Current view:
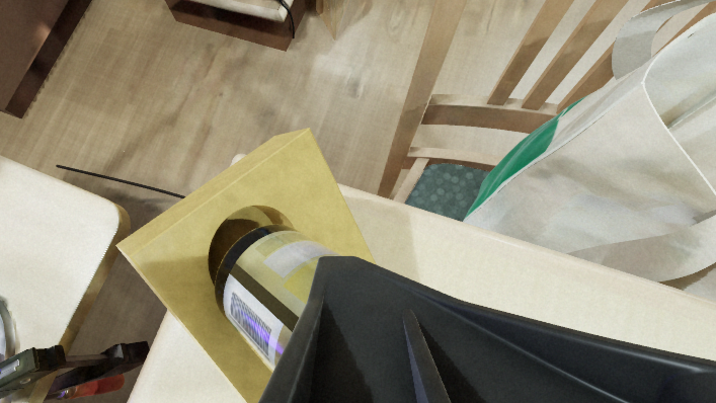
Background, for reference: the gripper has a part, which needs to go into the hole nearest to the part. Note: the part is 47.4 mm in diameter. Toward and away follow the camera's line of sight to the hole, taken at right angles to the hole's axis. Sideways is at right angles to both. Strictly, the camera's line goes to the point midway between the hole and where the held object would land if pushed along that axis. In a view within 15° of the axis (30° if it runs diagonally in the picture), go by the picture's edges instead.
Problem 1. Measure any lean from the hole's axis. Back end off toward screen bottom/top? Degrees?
Toward screen bottom, 11°

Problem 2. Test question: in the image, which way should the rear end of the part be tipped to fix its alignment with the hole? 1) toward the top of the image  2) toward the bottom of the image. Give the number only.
1

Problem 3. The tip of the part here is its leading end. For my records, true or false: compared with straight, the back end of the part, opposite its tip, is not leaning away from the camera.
False

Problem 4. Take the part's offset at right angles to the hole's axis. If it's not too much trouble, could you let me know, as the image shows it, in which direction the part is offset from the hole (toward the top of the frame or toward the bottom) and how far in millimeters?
Toward the bottom of the frame, 6.5 mm

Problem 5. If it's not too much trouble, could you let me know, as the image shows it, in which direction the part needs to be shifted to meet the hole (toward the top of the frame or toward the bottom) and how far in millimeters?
Toward the top of the frame, 6.5 mm

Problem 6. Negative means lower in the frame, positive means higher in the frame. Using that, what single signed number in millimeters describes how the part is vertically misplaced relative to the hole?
-6.5 mm

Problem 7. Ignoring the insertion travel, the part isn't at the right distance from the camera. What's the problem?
It's too close to the camera.

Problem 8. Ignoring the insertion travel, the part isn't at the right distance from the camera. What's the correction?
Move it farther from the camera.
